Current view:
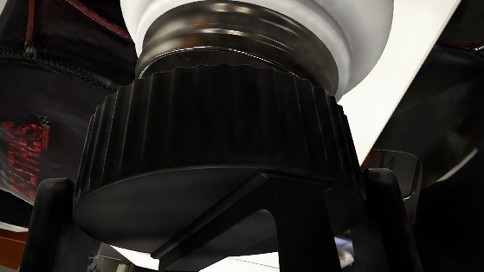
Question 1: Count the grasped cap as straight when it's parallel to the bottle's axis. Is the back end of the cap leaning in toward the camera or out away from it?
toward
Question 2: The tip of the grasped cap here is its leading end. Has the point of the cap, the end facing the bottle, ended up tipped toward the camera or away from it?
Away from it
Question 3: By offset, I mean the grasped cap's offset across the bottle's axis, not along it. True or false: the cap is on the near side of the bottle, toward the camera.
True
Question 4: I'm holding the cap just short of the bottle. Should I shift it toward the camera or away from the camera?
I should shift it away from the camera.
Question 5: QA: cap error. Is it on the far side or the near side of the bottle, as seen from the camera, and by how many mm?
Near side, 3 mm
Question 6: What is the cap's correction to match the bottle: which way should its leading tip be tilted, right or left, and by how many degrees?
Right, 14 degrees
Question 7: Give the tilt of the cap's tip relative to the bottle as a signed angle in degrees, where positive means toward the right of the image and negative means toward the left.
-14°
